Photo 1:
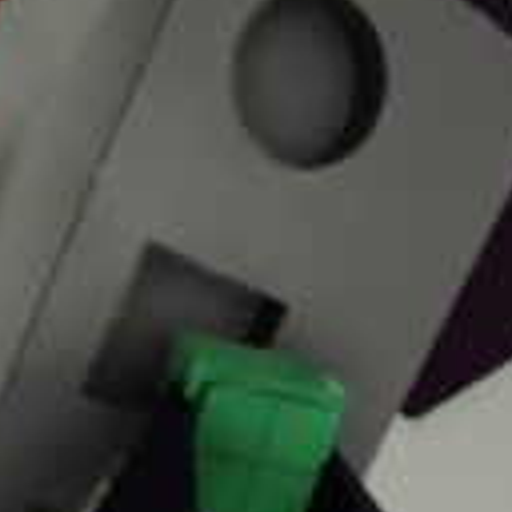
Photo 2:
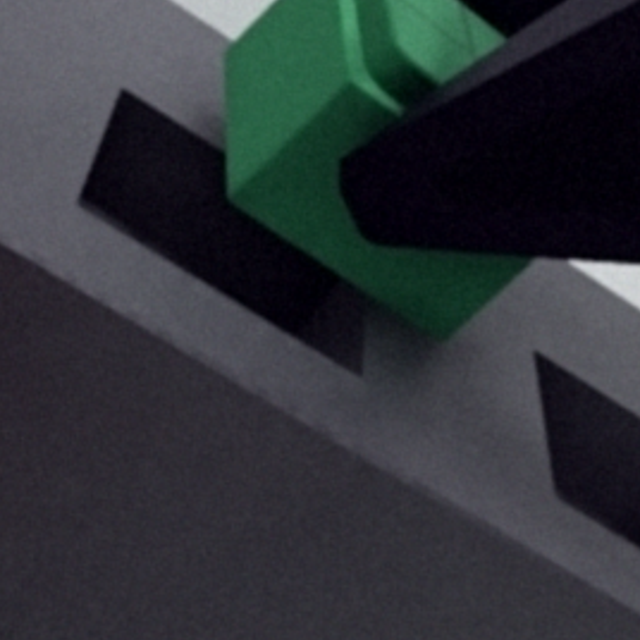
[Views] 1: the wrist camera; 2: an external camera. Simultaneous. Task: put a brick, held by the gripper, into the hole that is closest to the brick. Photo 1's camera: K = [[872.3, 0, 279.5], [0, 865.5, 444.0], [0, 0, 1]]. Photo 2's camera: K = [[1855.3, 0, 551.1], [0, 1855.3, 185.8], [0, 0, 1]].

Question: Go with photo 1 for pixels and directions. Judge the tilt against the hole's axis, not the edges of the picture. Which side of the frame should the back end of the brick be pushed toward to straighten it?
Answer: Right
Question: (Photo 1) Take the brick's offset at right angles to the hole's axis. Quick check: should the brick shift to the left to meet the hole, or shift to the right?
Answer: It should shift to the left.
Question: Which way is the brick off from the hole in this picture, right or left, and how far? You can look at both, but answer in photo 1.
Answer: Right, 7.7 mm
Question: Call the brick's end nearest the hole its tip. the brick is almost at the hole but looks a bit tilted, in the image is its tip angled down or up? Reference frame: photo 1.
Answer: its tip is angled up.
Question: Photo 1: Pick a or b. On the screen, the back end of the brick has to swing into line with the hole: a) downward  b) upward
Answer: b
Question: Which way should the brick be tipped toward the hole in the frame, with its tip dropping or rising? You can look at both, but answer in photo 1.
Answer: dropping
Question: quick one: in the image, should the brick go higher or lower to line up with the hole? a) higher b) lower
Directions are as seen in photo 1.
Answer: a
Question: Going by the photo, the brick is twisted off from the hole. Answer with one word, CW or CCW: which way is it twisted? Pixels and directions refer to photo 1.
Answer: CCW
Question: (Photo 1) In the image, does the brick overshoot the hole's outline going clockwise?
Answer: No.
